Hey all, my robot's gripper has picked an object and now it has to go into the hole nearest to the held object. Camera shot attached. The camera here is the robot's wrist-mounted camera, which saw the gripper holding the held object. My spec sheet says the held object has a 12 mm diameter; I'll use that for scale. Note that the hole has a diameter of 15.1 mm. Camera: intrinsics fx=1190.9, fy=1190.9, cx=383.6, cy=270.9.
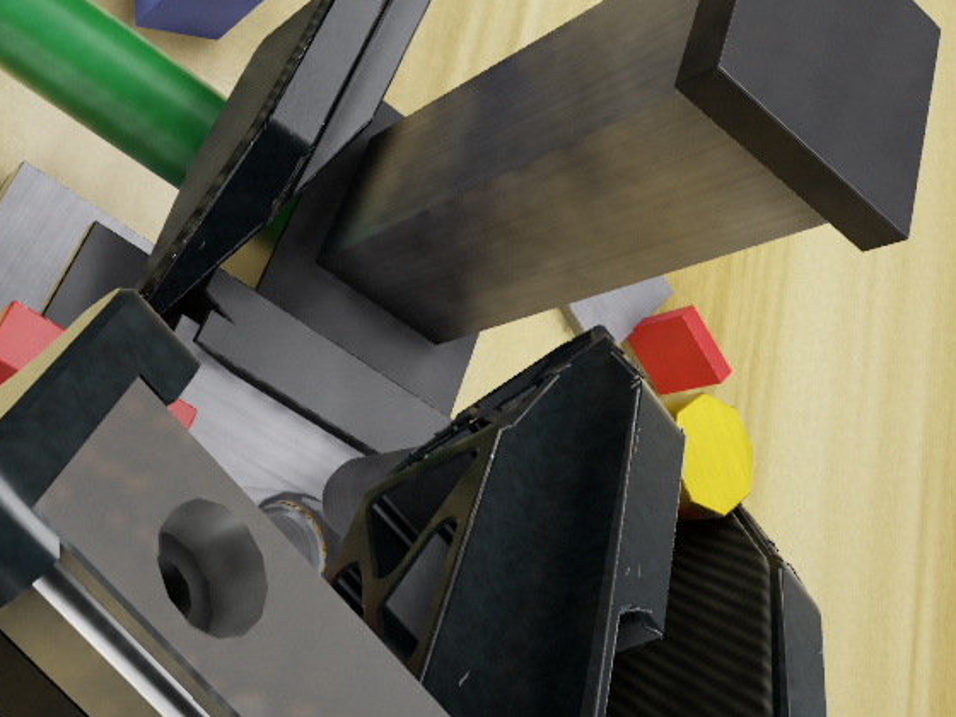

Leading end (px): (351, 502)
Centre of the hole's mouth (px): (293, 554)
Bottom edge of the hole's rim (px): (299, 614)
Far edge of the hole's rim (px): (342, 547)
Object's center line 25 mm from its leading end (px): (459, 487)
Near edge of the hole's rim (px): (240, 561)
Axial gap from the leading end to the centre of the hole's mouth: 4 mm
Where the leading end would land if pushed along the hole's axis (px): (336, 504)
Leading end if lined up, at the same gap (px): (307, 552)
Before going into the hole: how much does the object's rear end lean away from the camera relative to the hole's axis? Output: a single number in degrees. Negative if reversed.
0
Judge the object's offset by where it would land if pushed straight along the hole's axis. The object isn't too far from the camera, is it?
Yes, it is.
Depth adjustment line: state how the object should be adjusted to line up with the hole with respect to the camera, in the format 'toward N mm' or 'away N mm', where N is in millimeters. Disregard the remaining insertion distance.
toward 8 mm
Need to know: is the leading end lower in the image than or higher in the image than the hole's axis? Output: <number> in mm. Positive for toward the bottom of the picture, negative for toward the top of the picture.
-6
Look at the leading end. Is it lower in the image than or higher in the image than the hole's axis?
Higher
